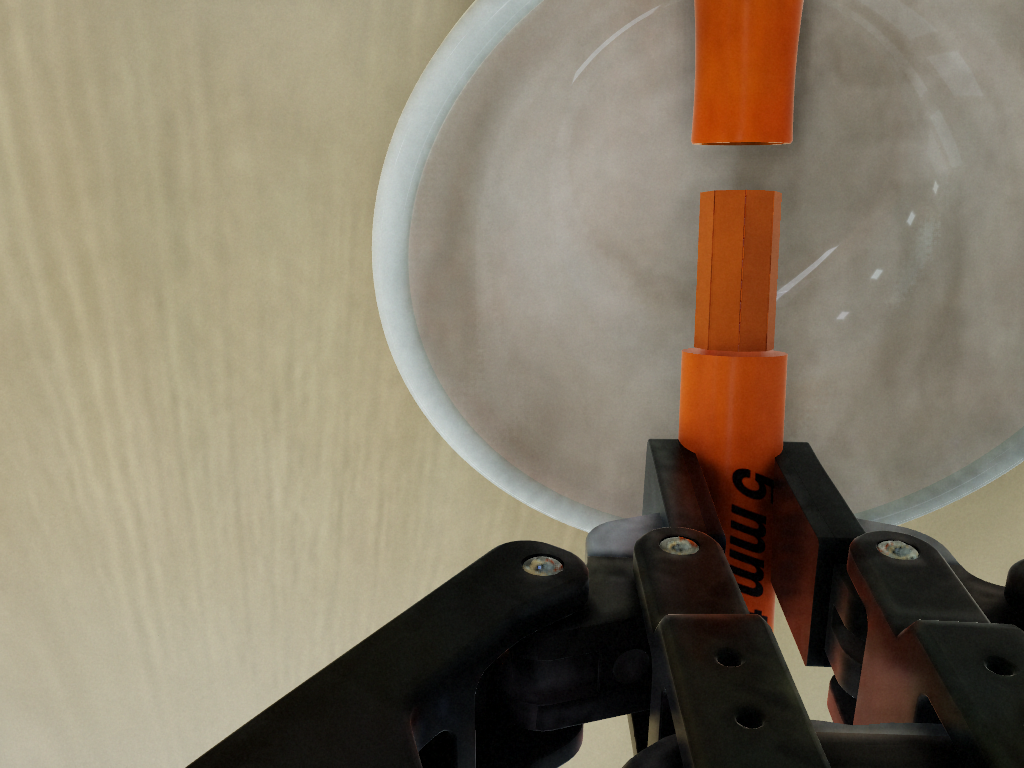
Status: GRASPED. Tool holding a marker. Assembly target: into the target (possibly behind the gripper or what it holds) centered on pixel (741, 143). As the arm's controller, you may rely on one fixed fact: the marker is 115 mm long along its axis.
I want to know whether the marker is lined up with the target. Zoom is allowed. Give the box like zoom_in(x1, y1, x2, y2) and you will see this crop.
zoom_in(520, 70, 870, 420)
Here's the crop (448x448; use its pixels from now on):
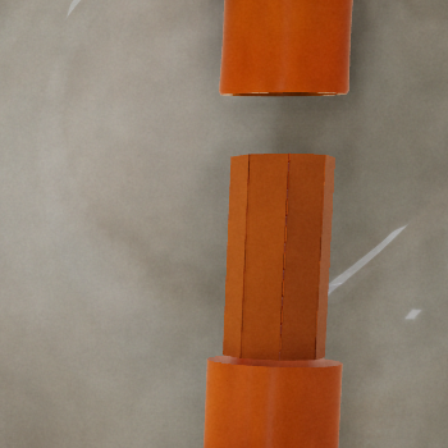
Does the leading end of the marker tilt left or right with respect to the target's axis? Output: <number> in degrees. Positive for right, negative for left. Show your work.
Leading end at (282, 157)
30 mm back along its center line: (272, 382)
If it were straight, that would be at (270, 379)
The difference has a component of 1.7 px right
At about 7.52 px/mm, that's 1.7 / 7.52 = 0.2 mm
Its back end leans asin(0.2 / 30) = 0° that way
Answer: 0
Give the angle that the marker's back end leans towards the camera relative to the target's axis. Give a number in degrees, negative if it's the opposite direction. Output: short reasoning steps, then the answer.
Leading end at (282, 157)
30 mm back along its center line: (272, 382)
If it were straight, that would be at (270, 379)
The difference has a component of 3.8 px towards the camera
At about 1.41 px/mm, that's 3.8 / 1.41 = 2.7 mm
Its back end leans asin(2.7 / 30) = 5° that way, so its leading end points away from the camera
Answer: 5
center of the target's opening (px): (283, 94)
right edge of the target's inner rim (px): (338, 94)
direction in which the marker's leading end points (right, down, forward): [0.02, -0.99, -0.13]
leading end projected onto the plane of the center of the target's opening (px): (286, 91)
